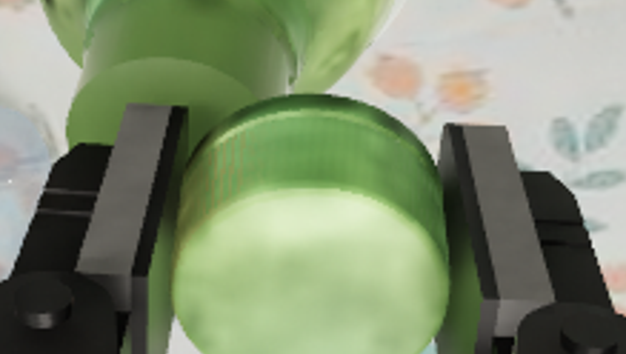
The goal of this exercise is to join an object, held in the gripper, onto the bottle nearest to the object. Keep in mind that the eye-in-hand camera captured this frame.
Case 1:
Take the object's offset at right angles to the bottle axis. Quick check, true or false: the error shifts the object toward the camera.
False

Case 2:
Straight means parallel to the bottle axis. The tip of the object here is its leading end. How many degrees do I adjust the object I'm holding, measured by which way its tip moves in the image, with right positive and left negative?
2°

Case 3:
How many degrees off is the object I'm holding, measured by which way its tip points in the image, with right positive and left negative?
-2°

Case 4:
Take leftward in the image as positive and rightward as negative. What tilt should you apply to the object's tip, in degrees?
-2°

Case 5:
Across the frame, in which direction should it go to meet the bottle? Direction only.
left

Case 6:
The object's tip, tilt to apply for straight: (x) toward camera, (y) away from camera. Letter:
x

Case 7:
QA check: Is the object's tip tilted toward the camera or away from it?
The tip is tilted 6° away from the camera.
